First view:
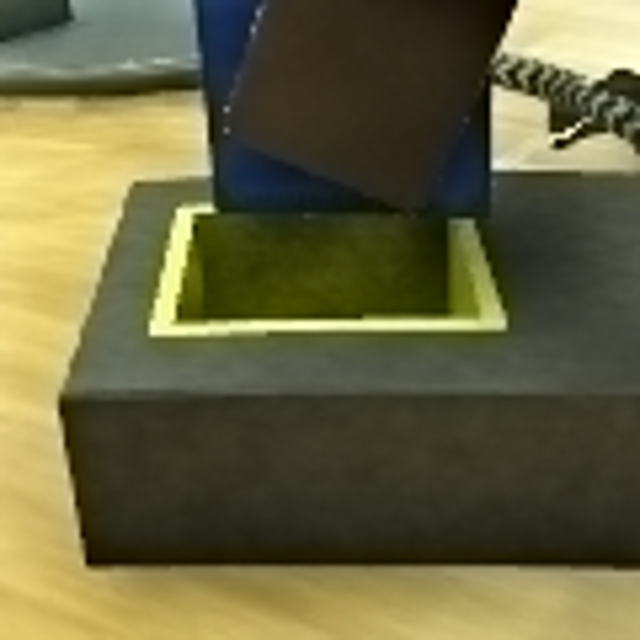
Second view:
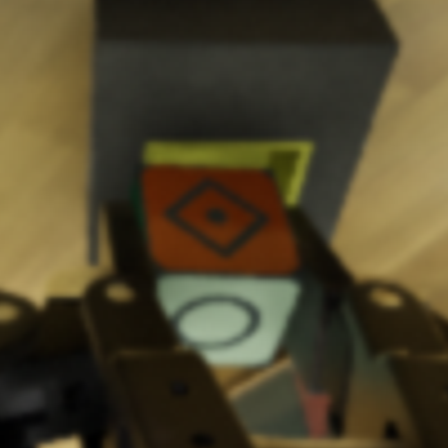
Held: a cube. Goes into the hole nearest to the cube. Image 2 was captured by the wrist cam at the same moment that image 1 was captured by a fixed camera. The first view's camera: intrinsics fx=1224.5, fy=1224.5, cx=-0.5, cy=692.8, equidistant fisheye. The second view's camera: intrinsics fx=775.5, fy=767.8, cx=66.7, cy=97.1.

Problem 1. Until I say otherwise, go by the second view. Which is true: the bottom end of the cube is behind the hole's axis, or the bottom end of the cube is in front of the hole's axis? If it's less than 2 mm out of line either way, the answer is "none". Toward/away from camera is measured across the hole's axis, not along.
in front
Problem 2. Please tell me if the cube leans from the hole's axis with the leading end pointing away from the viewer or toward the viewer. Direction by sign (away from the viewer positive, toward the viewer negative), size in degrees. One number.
1
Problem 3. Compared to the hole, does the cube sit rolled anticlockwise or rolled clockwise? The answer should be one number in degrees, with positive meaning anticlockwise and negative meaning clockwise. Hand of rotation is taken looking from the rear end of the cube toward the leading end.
-4
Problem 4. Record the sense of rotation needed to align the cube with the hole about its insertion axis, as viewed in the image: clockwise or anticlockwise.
anticlockwise
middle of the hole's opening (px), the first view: (324, 257)
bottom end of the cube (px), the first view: (355, 168)
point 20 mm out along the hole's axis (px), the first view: (312, 88)
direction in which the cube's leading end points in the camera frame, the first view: [0.17, 0.71, 0.68]
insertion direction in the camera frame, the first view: [0.18, 0.72, 0.67]
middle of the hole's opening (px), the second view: (218, 198)
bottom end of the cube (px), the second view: (192, 212)
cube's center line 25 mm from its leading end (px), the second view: (210, 305)
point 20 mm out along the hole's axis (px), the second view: (232, 267)
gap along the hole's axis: 8.0 mm
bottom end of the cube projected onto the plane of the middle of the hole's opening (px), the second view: (188, 186)
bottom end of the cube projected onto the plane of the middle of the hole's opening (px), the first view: (358, 231)
